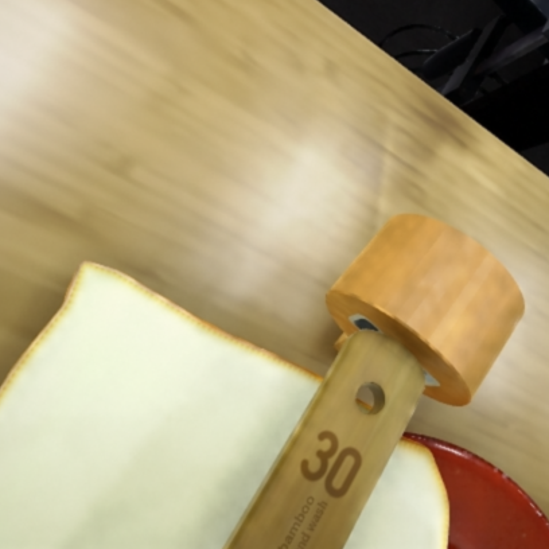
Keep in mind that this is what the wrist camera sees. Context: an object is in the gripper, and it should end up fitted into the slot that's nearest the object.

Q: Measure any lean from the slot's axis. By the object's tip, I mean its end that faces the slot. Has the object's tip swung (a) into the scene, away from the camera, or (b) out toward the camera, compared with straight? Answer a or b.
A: a

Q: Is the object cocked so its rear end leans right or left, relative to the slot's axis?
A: right

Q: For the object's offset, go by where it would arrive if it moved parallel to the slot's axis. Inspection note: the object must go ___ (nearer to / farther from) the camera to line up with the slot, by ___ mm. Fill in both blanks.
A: Farther from, 16 mm

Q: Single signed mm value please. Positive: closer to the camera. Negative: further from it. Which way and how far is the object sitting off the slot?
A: 16

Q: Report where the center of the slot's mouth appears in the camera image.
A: (392, 350)

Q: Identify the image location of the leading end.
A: (395, 343)

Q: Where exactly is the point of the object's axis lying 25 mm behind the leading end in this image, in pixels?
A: (348, 426)

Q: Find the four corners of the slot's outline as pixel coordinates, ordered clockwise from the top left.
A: (351, 321), (364, 317), (437, 382), (418, 381)

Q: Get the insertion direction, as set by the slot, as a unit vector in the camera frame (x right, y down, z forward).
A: [0.59, -0.70, 0.41]

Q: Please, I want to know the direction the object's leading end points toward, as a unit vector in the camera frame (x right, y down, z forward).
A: [0.50, -0.72, 0.48]

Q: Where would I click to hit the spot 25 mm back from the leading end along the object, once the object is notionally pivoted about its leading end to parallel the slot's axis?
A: (339, 421)

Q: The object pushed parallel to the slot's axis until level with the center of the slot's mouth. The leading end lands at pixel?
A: (400, 337)

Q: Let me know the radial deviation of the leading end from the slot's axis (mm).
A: 16
